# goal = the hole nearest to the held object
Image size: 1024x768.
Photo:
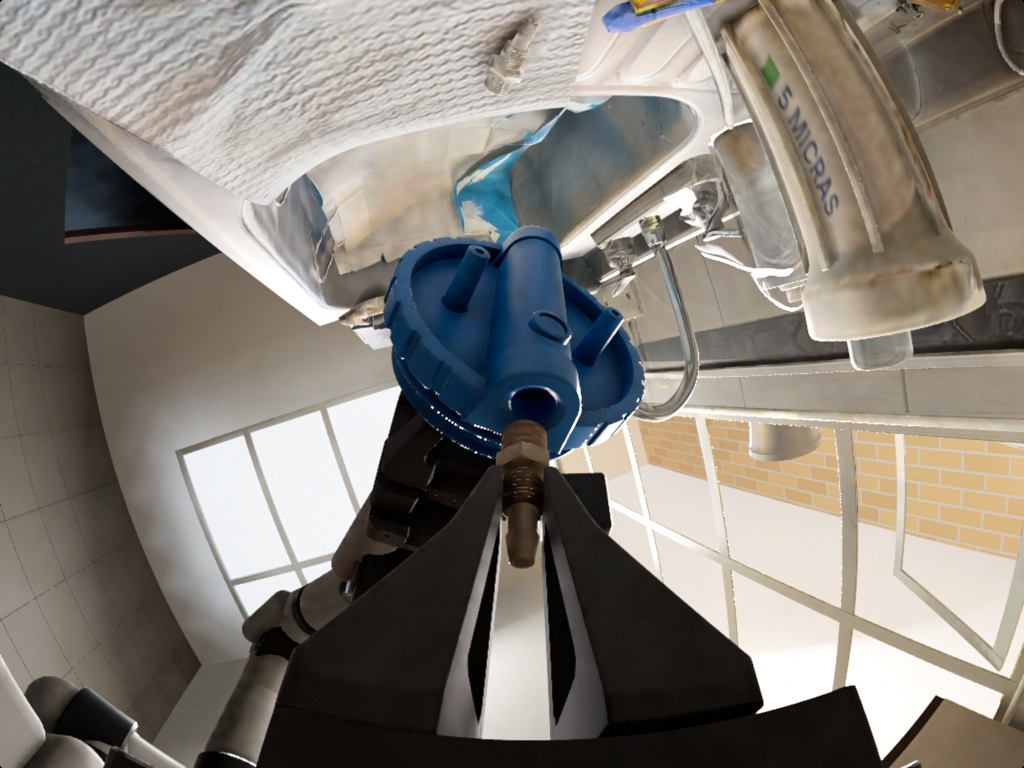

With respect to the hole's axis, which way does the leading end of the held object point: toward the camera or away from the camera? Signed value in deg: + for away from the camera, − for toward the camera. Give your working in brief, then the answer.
Leading end at (524, 435)
30 mm back along its center line: (522, 514)
If it were straight, that would be at (522, 521)
The difference has a component of 6.9 px toward the camera
At about 2.01 px/mm, that's 6.9 / 2.01 = 3.4 mm
Its tail end leans asin(3.4 / 30) = 7° that way, so its leading end points away from the camera
So: 7
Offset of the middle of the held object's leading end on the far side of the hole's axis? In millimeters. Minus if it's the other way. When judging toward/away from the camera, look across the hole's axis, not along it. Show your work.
Leading end at (524, 435), hole at (532, 410)
Gap along the axis ≈ 1.7 mm
Pushed straight in, it lands at (524, 431)
Its miss has a component of 21.2 px away from the camera
Scale that way ≈ 2.34 px/mm
Offset = 21.2 / 2.34 = 9.1 mm
So: 9.1
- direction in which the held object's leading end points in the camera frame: [0.03, -0.57, 0.82]
